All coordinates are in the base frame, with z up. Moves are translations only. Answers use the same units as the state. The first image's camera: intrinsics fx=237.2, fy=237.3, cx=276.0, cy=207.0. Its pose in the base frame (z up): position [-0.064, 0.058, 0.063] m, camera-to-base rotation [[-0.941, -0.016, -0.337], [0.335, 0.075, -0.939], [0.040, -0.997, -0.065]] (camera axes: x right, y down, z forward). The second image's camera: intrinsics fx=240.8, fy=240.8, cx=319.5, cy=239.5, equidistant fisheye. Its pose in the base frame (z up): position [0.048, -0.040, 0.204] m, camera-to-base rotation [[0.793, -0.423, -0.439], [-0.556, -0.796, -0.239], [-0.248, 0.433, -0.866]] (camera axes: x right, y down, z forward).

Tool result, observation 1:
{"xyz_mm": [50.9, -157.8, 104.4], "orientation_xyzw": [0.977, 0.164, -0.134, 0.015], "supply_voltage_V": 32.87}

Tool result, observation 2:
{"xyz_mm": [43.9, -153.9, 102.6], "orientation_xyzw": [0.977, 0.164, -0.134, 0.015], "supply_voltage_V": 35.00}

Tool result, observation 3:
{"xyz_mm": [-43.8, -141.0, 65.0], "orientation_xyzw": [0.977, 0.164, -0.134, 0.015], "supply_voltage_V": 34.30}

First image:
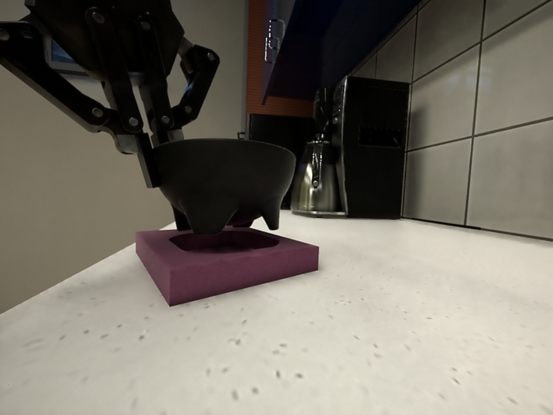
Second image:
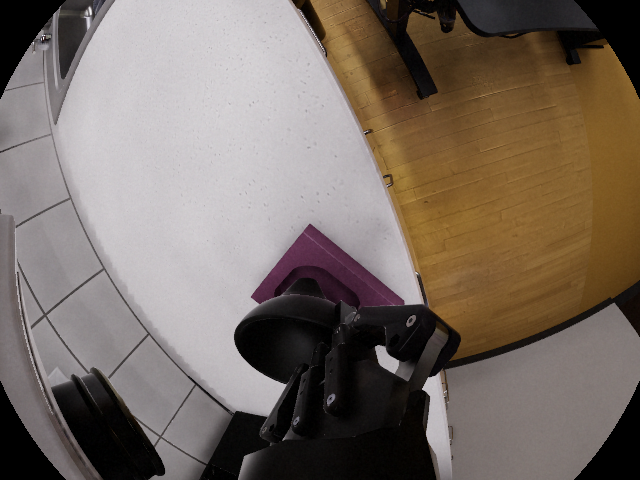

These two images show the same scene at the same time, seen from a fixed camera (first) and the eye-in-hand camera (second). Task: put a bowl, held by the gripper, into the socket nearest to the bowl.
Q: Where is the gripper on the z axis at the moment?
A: 65.0
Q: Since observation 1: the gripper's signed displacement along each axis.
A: [-94.7, 16.8, -39.4]
